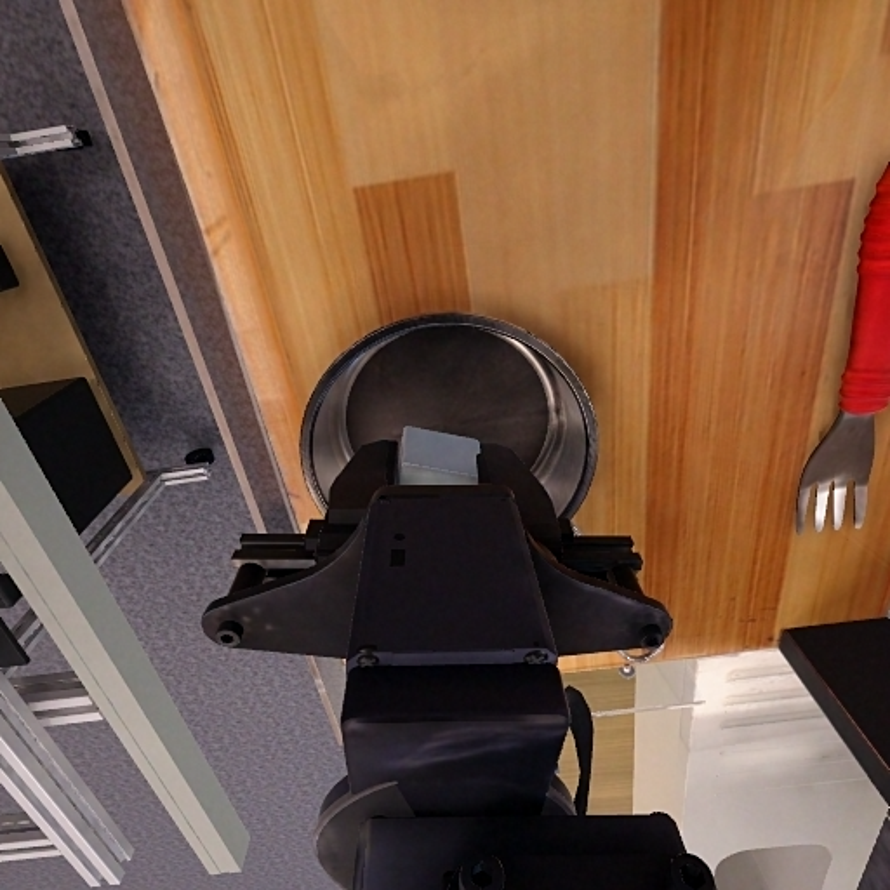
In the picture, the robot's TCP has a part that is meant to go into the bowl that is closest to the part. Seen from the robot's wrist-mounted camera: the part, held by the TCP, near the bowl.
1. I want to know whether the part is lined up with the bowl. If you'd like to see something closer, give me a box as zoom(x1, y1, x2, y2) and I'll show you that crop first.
zoom(200, 220, 690, 710)
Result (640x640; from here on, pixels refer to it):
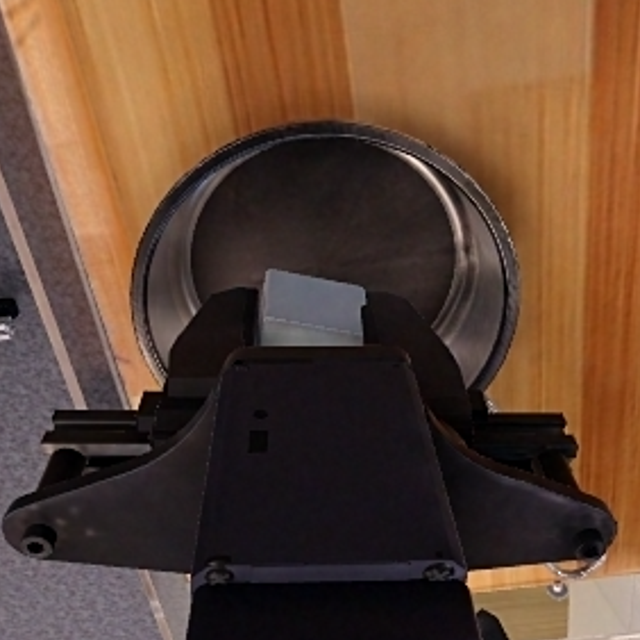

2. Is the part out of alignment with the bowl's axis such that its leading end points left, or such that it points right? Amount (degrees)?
0°

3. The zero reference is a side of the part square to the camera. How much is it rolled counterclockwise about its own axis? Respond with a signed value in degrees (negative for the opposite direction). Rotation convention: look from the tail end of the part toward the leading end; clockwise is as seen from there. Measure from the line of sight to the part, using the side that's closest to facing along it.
-13

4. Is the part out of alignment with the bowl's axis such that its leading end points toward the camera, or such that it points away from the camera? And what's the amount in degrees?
toward, 1°

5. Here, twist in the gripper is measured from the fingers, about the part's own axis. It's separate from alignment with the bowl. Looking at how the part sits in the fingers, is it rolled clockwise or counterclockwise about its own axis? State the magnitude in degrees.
clockwise, 11°
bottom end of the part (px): (305, 320)
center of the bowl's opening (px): (325, 315)
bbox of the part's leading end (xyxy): [249, 266, 365, 369]
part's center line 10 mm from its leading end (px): (306, 342)
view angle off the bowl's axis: 29°
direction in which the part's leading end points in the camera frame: [-0.03, -0.48, 0.88]
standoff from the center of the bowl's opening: 1.2 mm
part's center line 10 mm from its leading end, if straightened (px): (305, 341)
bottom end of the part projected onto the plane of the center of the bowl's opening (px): (305, 317)
